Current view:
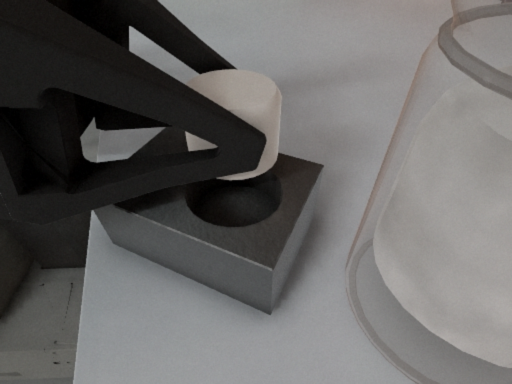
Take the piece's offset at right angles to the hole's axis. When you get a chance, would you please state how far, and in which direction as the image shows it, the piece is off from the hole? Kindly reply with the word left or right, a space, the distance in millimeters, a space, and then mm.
right 1.4 mm

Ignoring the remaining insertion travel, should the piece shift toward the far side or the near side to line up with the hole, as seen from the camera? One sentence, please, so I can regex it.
It should shift toward the near side.

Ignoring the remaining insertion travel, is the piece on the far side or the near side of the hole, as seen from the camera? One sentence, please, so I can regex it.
It is on the far side.

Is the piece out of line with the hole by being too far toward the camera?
No
